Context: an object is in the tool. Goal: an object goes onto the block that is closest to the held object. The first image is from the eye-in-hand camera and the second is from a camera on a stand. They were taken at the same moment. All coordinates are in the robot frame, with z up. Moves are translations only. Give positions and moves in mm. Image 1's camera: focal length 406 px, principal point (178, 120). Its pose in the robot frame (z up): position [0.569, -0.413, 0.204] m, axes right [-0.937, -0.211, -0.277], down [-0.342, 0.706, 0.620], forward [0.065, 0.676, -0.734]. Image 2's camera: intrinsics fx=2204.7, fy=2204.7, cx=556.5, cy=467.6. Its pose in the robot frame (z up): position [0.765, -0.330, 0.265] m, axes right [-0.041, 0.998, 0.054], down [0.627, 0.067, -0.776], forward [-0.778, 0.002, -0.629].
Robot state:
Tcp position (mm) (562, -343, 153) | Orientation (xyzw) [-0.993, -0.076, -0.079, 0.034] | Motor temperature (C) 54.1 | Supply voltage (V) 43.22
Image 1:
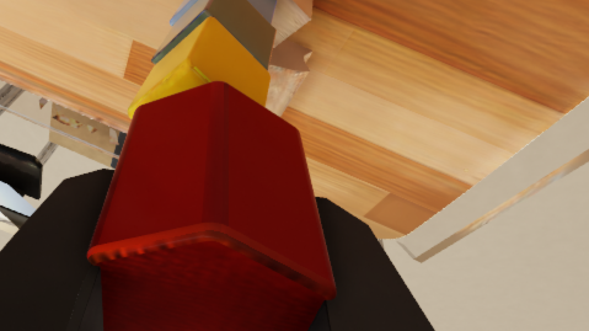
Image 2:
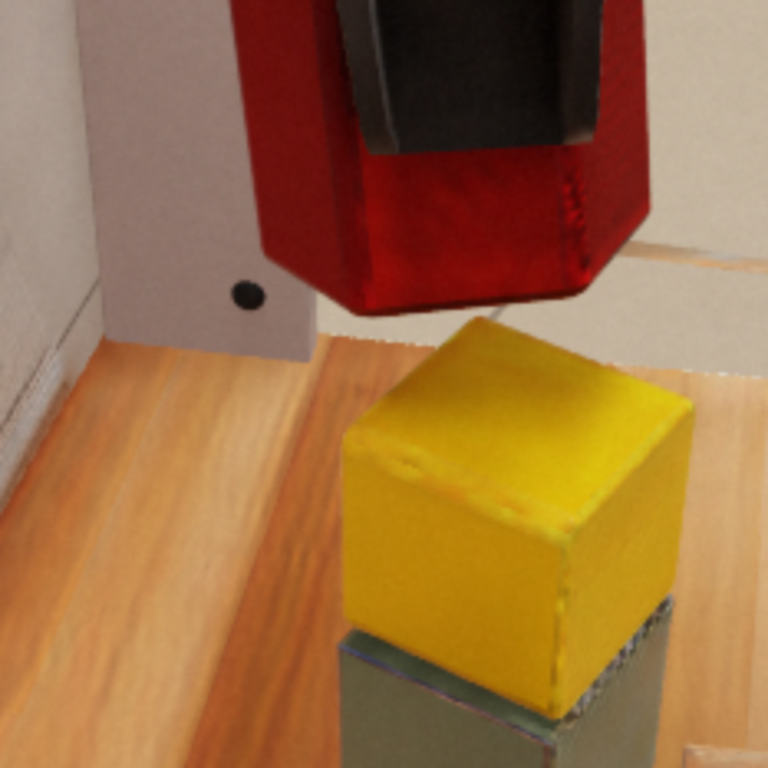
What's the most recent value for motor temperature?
54.1 C

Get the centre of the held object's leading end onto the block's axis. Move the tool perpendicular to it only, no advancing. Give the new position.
(570, -335, 153)
